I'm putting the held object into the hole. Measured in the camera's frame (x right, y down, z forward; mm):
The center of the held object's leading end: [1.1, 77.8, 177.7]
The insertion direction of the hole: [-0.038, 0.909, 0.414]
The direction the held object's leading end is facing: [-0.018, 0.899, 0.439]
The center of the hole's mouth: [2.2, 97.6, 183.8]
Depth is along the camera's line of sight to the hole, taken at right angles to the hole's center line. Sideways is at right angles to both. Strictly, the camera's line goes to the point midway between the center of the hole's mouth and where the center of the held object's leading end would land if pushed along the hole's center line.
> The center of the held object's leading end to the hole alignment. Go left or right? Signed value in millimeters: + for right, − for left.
2.0

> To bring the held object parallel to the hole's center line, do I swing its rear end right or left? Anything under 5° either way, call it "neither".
neither

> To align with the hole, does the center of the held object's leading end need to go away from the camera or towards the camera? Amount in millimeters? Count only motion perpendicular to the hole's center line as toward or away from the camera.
2.5 mm towards

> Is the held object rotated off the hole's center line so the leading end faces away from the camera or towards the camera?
Away
